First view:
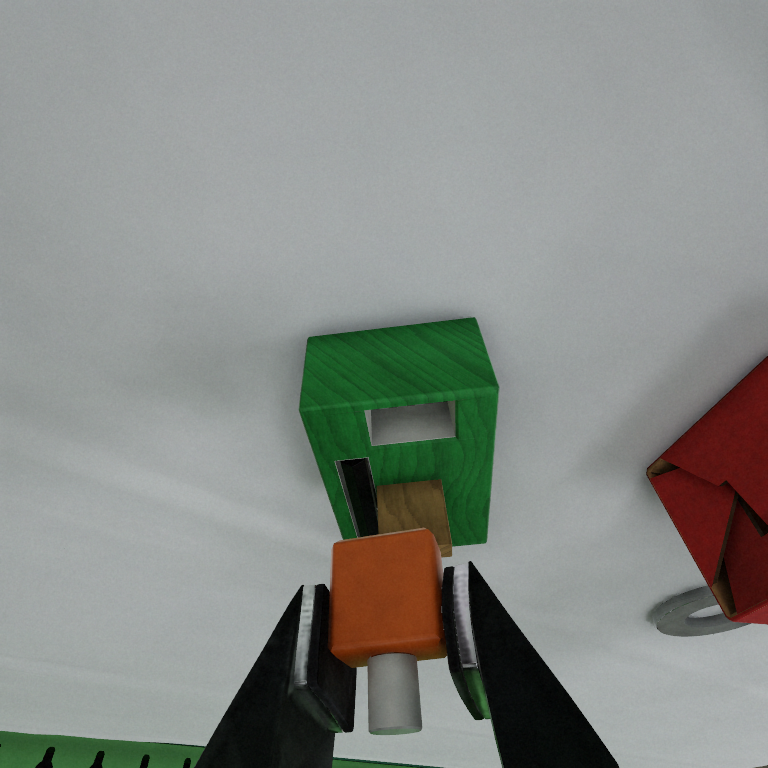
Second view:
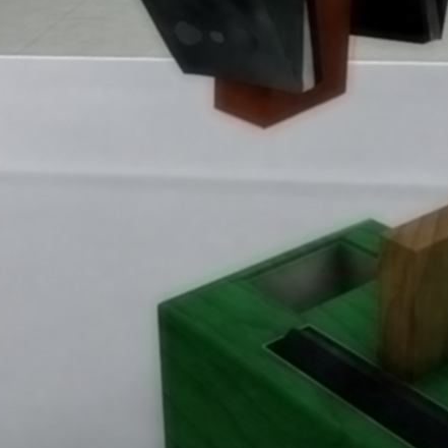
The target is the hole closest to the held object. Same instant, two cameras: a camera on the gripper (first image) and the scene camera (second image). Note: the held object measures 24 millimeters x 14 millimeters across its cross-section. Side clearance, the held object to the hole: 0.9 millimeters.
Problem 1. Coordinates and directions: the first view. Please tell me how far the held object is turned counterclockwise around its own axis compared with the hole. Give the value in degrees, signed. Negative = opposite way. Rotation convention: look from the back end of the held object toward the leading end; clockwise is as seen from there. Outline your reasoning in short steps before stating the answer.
Across its leading end, its midline runs from [340, 549] to [434, 535]
Matched to the hole, that would run from [338, 546] to [434, 538]
So it's rolled about 8° counterclockwise
Final answer: 8
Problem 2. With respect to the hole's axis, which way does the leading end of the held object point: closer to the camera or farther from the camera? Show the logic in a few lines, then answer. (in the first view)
Leading end at [386, 542]
30 mm back along its center line: [393, 693]
If it were straight, that would be at [394, 690]
The difference has a component of 3.9 px farther from the camera
At about 1.5 px/mm, that's 3.9 / 1.5 = 2.6 mm
Its back end leans asin(2.6 / 30) = 5° that way, so its leading end points closer to the camera
Final answer: Closer
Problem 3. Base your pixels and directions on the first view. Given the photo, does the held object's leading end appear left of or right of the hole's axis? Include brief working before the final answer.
Leading end at [386, 542], hole at [411, 426]
Gap along the axis ≈ 36.5 mm
Pushed straight in, it lands at [380, 428]
Its miss has a component of 31.7 px left
Scale that way ≈ 3.39 px/mm
Offset = 31.7 / 3.39 = 9.4 mm
Final answer: Left
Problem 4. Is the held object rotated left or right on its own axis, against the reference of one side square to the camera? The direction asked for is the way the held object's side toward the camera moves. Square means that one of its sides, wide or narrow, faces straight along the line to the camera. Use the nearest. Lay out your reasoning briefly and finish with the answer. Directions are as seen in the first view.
Across its leading end, its midline runs from [340, 549] to [434, 535]
Square to the camera, that would run from [337, 545] to [434, 540]
So it's rolled about 13° left
Final answer: Left
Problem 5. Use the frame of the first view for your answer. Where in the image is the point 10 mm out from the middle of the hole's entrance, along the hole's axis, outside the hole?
[415, 452]
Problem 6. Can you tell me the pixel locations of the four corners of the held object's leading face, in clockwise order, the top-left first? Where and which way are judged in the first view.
[331, 538], [429, 523], [438, 546], [348, 559]
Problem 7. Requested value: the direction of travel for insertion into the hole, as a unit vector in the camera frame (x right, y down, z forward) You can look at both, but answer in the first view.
[-0.05, -0.68, 0.74]
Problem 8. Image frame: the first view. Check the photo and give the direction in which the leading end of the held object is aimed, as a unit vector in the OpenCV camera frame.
[-0.04, -0.74, 0.67]
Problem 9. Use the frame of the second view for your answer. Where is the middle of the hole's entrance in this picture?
[321, 272]
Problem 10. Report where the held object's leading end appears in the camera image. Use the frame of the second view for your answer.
[280, 105]
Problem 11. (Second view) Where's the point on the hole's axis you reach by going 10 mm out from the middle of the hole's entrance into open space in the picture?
[321, 225]
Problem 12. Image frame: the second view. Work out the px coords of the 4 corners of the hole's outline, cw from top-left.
[242, 278], [340, 237], [400, 266], [299, 312]
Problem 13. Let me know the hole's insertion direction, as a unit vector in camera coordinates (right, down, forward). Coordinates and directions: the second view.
[0.04, 0.96, 0.29]
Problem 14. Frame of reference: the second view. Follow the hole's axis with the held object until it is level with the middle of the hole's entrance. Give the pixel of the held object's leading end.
[283, 286]
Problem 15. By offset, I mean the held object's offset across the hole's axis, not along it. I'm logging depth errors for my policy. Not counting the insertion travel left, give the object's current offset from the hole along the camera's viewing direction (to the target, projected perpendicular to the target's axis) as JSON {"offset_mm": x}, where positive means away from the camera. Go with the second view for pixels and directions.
{"offset_mm": -5.7}
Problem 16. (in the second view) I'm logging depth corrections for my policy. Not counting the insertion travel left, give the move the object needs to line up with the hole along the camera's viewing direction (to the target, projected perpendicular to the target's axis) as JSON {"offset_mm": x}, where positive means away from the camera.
{"offset_mm": 5.7}
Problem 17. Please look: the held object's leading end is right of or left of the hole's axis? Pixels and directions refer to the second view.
Left
